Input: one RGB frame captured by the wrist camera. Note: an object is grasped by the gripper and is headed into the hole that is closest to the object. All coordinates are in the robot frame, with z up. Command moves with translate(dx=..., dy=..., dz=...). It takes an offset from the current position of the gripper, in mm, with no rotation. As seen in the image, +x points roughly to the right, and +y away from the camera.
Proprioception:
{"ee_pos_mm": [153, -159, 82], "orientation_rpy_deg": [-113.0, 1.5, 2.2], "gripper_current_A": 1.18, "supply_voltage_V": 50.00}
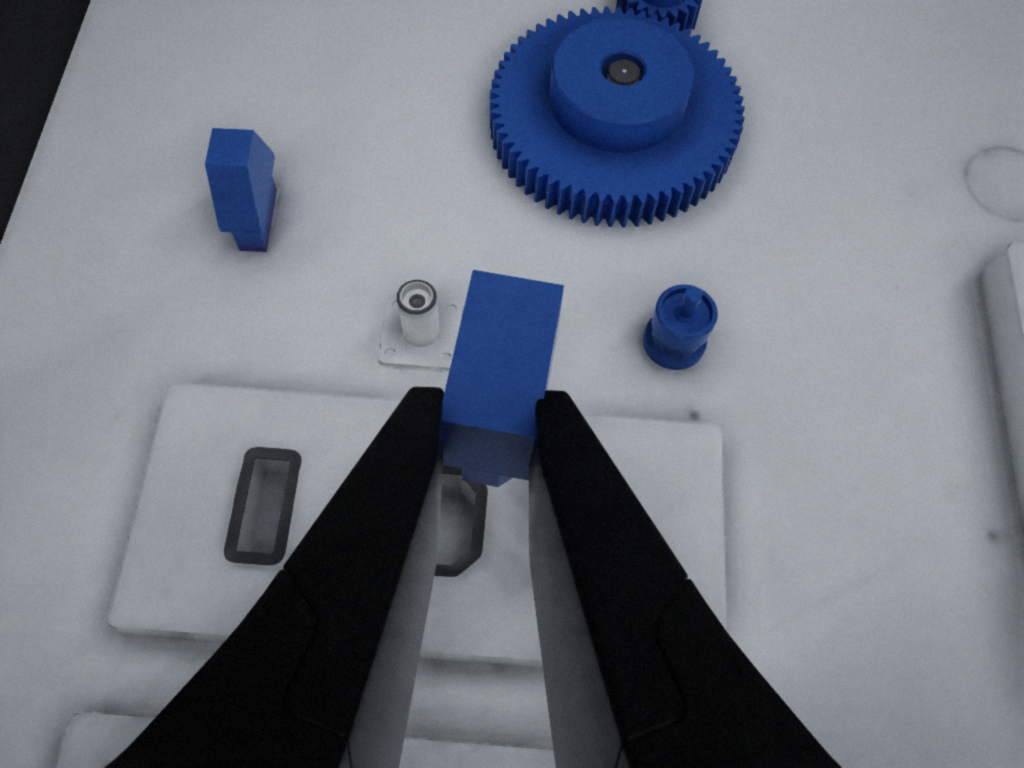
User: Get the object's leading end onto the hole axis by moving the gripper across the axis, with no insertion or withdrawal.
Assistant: translate(dx=-10, dy=-1, dz=0)

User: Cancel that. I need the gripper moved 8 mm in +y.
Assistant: translate(dx=0, dy=8, dz=0)
